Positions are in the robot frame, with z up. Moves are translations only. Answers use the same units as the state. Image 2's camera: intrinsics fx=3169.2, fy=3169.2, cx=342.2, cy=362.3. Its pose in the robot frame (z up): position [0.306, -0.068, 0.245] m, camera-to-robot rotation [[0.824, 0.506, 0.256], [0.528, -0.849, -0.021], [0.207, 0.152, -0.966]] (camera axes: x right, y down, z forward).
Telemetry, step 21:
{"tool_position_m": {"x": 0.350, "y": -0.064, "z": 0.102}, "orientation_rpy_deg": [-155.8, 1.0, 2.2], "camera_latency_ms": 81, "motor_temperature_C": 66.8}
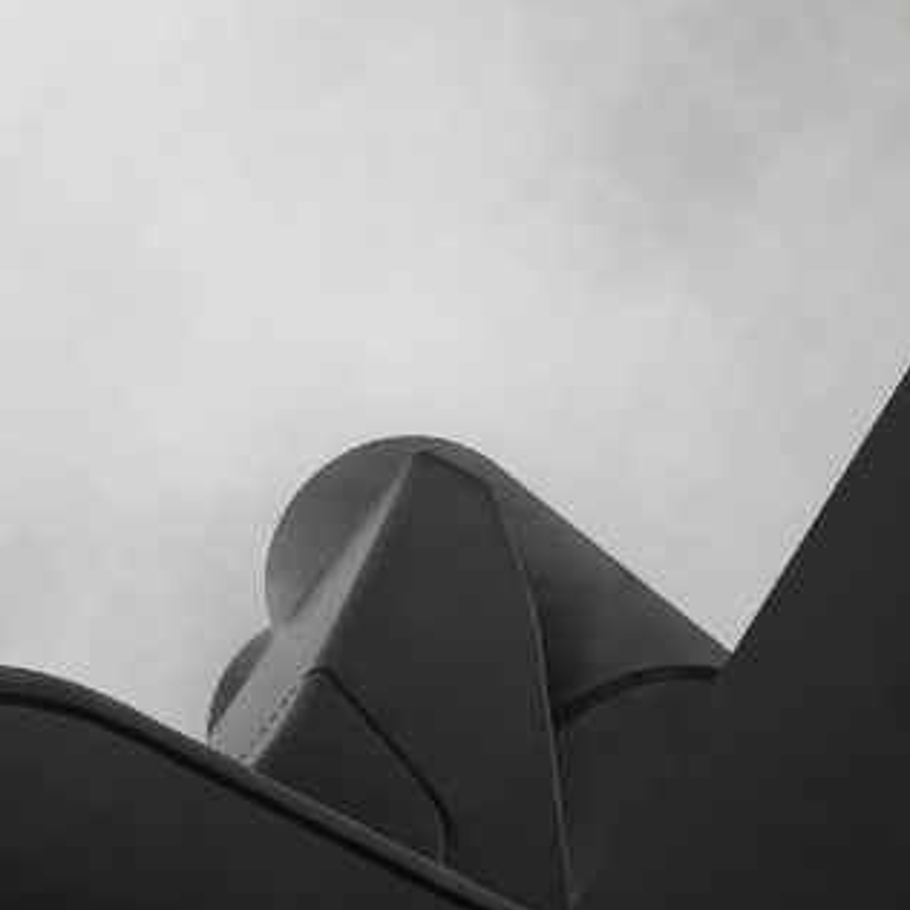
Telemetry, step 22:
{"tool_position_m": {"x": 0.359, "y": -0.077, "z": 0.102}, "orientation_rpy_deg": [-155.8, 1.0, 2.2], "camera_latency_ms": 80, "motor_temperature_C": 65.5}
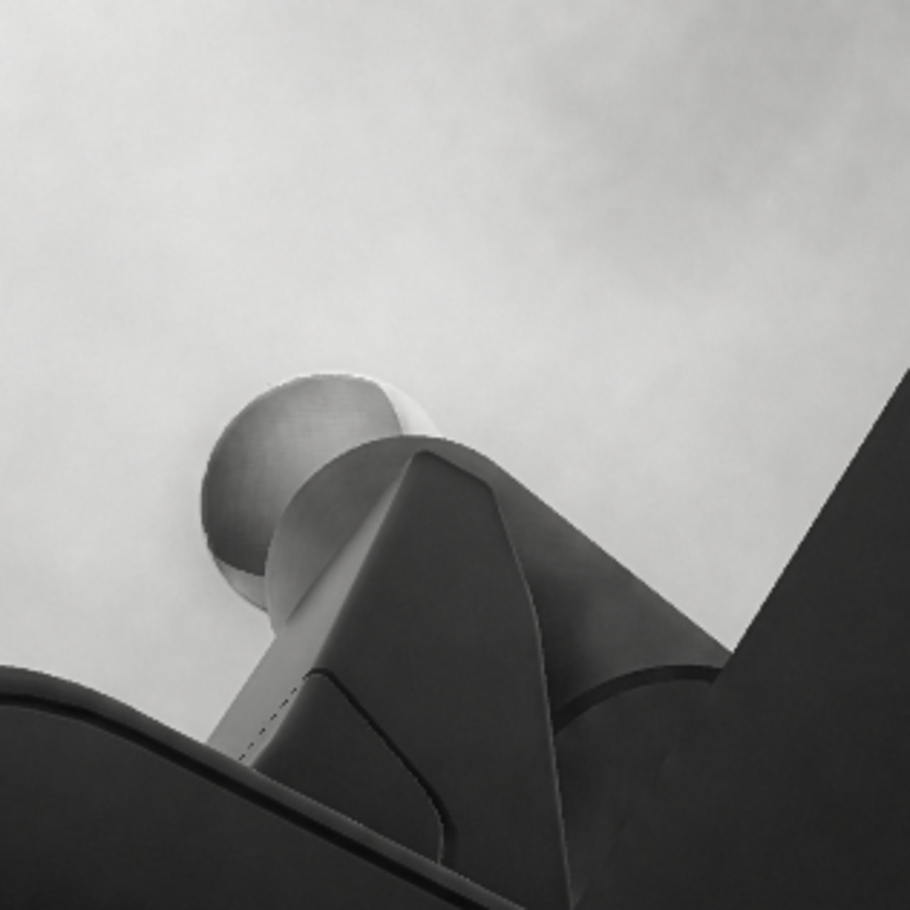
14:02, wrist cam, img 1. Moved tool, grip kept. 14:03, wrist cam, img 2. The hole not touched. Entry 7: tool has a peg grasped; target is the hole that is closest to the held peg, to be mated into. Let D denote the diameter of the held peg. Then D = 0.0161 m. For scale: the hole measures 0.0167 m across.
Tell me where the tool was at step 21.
{"x": 0.350, "y": -0.064, "z": 0.102}

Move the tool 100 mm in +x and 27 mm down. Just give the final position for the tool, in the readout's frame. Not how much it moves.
{"x": 0.459, "y": -0.077, "z": 0.075}

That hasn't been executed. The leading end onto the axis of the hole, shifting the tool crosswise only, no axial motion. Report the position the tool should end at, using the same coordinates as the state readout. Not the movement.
{"x": 0.362, "y": -0.078, "z": 0.102}
